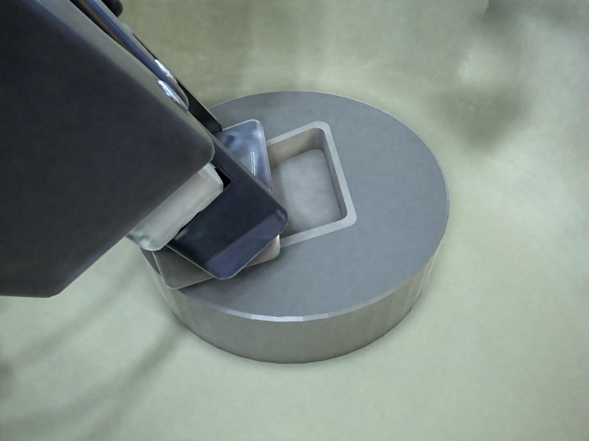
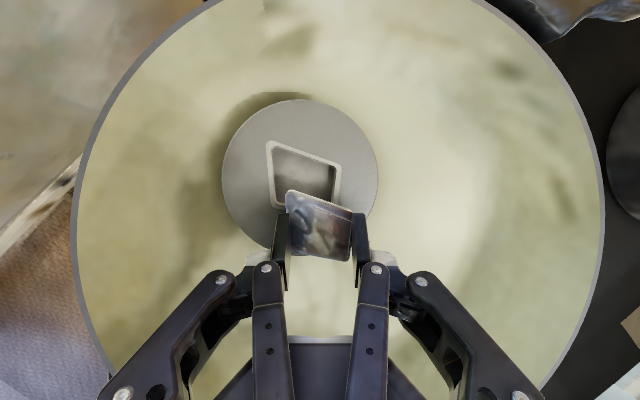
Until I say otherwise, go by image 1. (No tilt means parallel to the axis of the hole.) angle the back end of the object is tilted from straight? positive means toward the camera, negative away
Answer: -3°

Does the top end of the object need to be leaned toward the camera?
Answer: Yes

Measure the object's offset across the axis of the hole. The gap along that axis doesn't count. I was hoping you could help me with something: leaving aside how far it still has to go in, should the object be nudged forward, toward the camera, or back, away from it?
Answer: back

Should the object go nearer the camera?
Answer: No

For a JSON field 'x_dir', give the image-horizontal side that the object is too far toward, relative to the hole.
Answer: left
